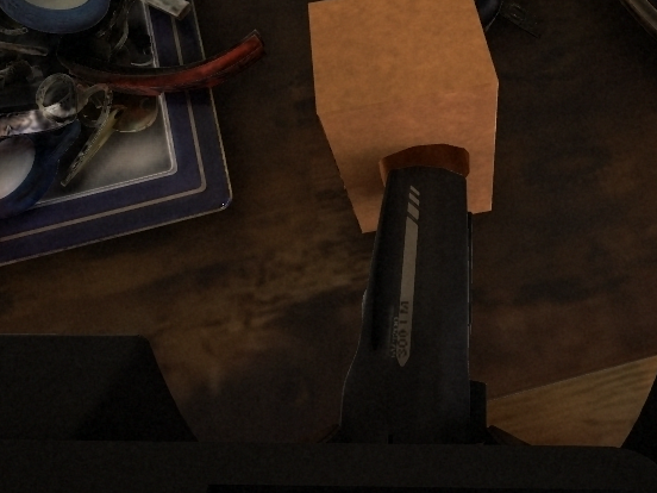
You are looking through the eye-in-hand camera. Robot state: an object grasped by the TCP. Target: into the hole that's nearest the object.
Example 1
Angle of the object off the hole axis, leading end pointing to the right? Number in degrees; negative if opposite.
13

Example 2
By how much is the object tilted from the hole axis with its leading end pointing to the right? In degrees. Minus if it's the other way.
13

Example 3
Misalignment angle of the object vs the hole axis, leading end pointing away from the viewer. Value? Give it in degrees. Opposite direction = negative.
-3

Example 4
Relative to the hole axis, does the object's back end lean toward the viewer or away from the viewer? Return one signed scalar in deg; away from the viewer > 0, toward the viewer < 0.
3

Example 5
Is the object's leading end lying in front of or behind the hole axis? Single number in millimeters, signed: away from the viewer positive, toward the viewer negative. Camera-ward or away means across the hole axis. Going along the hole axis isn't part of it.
-0.8

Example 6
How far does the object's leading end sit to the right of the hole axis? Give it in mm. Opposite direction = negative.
0.5
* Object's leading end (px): [426, 182]
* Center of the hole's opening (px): [422, 171]
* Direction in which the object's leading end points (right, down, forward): [0.08, -0.87, 0.49]
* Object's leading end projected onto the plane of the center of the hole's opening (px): [423, 169]
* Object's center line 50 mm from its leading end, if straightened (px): [456, 337]
